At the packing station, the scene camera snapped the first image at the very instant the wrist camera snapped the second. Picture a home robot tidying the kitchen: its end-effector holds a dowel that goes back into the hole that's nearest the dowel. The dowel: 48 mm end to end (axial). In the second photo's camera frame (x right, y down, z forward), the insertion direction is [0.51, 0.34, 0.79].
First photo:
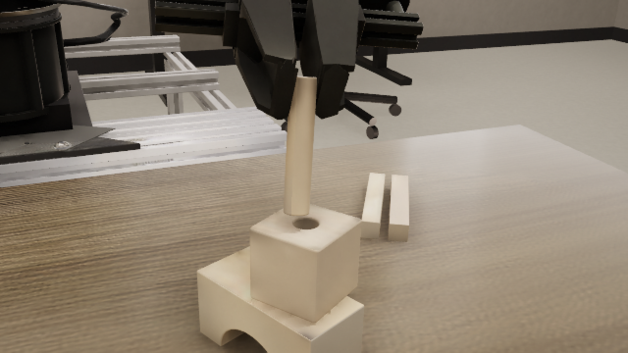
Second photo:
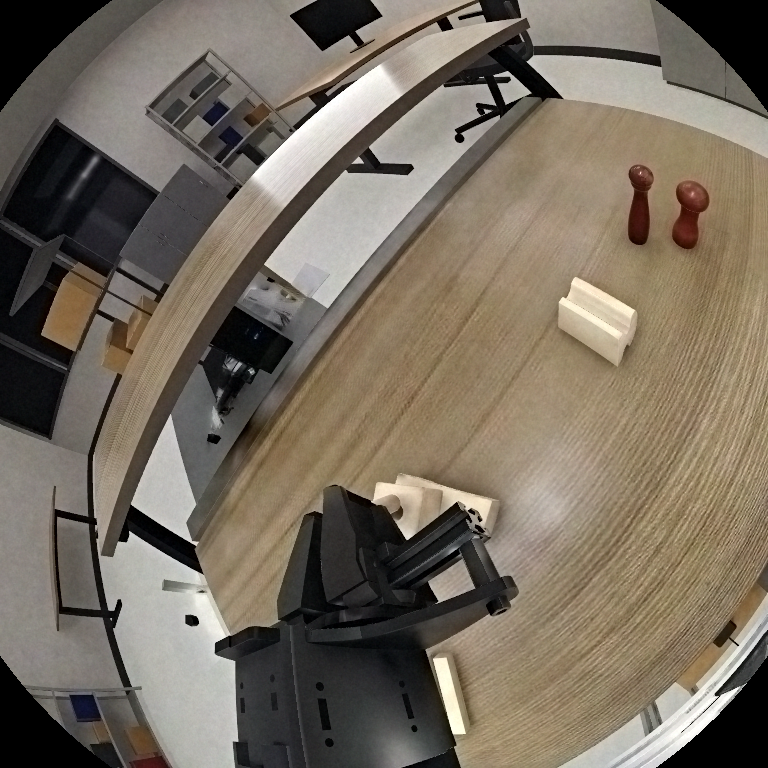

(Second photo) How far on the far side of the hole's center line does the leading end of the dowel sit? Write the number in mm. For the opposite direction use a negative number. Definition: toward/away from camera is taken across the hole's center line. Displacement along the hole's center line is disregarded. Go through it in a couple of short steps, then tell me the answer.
The second photo: leading end at (392, 502), hole at (394, 512)
The first photo: leading end at (296, 213), hole at (305, 222)
Let g be the gap along the axis, d the offset away from the second photo's camera, and s the offset downward in the second photo
s ≈ -4.8 mm
In the second photo it looks 1.2 mm out along the axis: 0.48 g + 0.88 d + 0.03 s = 1.2
In the first photo it looks 3.3 mm out along the axis: 0.89 g - 0.2 d + 0.41 s = 3.3
Solving: g = 5.6 mm, d = -1.5 mm
Answer: -1.5
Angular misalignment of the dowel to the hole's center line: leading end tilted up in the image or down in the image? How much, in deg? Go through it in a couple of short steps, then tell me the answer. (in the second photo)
Leading end at (392, 502)
10 mm back along its center line: (383, 506)
If it were straight, that would be at (382, 502)
The difference has a component of 4.5 px down in the image
At about 2.02 px/mm, that's 4.5 / 2.02 = 2.2 mm
Its tail end leans asin(2.2 / 10) = 13° that way, so its leading end points up in the image
Answer: up, 13 degrees
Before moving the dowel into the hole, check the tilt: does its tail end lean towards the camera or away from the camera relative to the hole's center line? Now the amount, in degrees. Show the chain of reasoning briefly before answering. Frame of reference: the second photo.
Leading end at (392, 502)
10 mm back along its center line: (383, 506)
If it were straight, that would be at (382, 502)
The difference has a component of 1.2 px towards the camera
At about 1.78 px/mm, that's 1.2 / 1.78 = 0.7 mm
Its tail end leans asin(0.7 / 10) = 4° that way, so its leading end points away from the camera
Answer: towards, 4 degrees
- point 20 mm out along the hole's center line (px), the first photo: (306, 171)
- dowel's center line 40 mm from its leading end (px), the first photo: (302, 99)
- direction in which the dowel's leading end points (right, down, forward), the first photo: [-0.06, 0.98, 0.17]
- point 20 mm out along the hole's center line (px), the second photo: (374, 511)
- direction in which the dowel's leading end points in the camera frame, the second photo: [0.45, 0.14, 0.88]
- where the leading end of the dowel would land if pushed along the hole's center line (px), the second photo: (397, 503)
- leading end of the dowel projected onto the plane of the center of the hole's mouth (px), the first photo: (296, 227)
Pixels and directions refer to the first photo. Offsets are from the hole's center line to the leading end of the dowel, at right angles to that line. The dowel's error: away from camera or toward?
Toward the camera.
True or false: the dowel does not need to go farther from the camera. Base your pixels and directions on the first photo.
False
